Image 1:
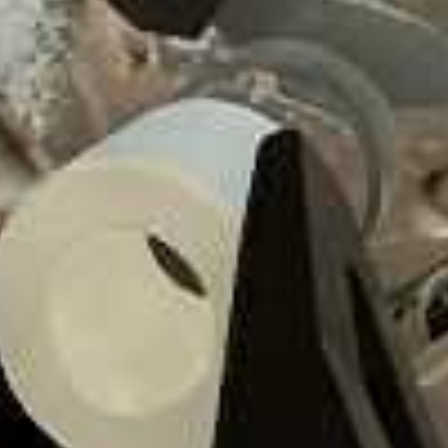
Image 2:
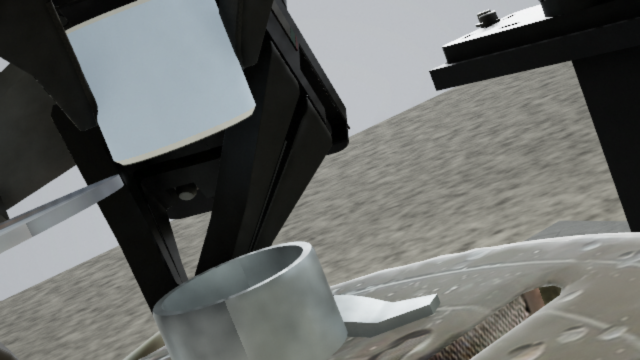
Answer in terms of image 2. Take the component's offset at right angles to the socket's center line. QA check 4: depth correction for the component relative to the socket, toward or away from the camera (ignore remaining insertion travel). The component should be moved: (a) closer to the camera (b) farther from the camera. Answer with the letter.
a

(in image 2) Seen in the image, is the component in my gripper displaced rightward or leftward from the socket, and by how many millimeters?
Rightward, 3 mm

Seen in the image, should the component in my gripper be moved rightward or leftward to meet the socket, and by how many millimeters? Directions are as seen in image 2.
Leftward, 3 mm

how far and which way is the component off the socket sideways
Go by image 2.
3 mm right
